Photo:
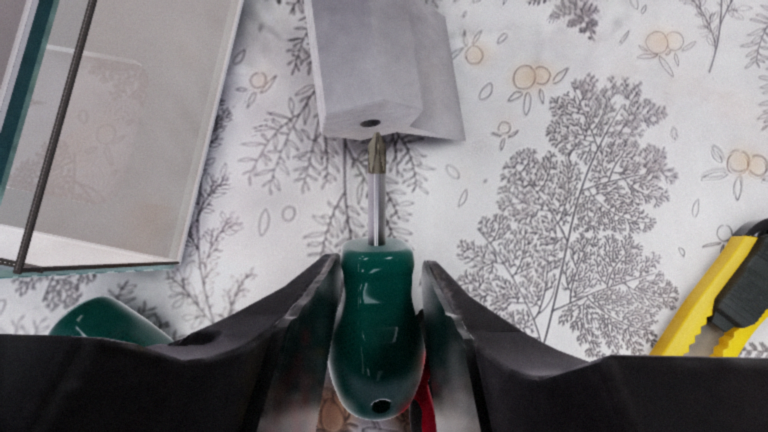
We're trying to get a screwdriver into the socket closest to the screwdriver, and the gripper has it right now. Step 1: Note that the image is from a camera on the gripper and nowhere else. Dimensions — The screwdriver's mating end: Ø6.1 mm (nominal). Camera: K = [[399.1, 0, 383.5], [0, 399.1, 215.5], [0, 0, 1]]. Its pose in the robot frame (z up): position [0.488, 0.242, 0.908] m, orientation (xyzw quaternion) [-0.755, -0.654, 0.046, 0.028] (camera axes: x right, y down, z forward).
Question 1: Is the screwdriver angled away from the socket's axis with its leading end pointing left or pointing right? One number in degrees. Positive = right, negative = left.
8
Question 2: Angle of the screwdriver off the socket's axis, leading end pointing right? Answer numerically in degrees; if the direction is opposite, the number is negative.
8
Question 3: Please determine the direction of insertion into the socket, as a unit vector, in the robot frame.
[-1.00, 0.00, 0.00]
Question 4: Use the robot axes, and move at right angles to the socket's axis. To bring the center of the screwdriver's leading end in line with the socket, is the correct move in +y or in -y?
-y
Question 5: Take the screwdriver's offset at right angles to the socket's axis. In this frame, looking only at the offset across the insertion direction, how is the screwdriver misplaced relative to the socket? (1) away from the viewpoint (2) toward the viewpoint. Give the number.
2
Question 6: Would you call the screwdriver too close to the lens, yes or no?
Yes
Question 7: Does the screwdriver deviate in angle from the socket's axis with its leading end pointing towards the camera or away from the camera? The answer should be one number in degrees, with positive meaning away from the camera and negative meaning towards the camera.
-16
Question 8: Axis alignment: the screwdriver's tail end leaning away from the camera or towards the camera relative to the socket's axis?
Away
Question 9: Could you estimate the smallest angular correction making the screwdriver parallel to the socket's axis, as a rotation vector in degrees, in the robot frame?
[0, -16, 9]
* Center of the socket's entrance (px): [370, 123]
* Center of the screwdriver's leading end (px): [377, 132]
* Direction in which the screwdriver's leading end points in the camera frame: [0.01, -0.98, -0.18]
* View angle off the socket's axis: 71°
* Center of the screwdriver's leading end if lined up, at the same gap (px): [372, 136]
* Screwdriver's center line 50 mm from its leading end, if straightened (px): [399, 285]
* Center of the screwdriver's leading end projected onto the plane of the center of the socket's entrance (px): [375, 119]
